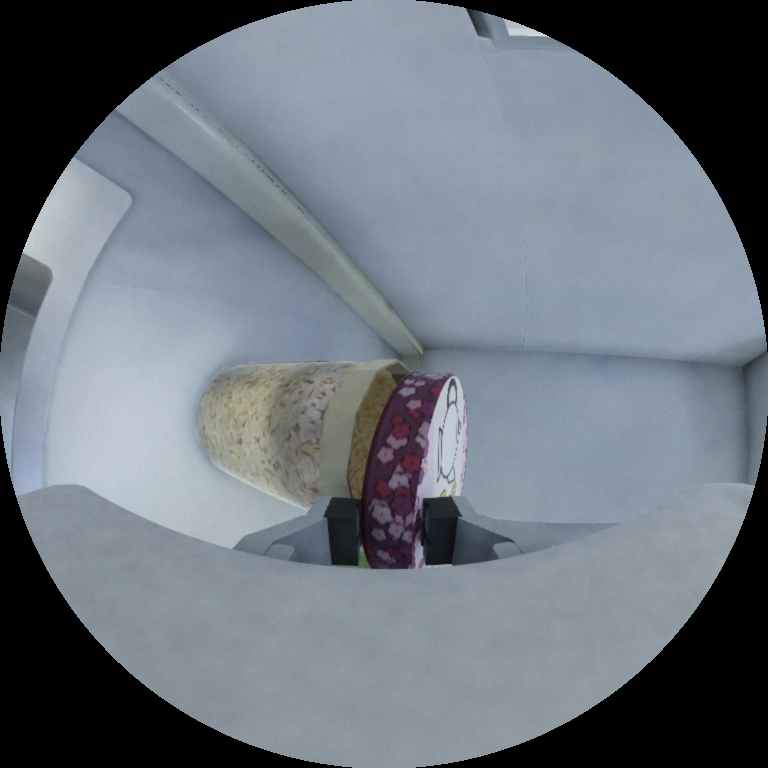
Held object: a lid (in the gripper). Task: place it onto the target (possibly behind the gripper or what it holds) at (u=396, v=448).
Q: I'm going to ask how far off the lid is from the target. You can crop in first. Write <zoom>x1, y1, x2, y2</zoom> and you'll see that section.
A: <zoom>150, 260, 570, 680</zoom>
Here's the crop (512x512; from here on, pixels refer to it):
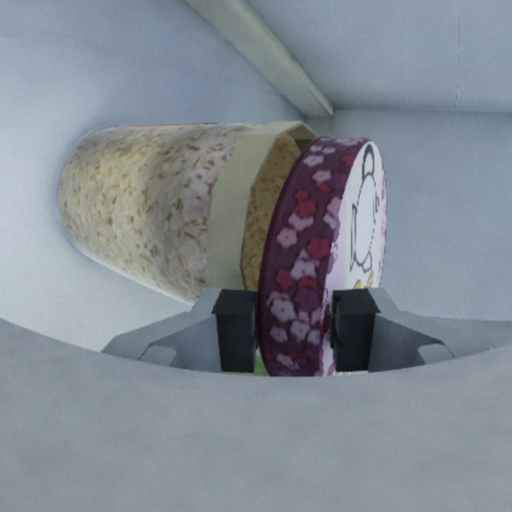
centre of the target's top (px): (300, 229)
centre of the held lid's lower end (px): (321, 263)
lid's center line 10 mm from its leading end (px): (344, 267)
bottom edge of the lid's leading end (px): (300, 379)
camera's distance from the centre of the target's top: 14.5 cm
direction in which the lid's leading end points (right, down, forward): [-0.89, -0.02, 0.45]
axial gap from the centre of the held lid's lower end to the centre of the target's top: 14 mm
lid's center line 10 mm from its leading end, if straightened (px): (344, 267)
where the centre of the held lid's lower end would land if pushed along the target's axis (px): (289, 258)

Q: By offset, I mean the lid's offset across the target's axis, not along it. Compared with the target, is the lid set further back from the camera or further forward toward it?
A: Further forward

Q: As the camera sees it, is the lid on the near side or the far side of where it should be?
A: the near side

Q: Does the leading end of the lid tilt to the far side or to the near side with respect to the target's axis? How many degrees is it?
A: 1° to the far side
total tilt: 1°
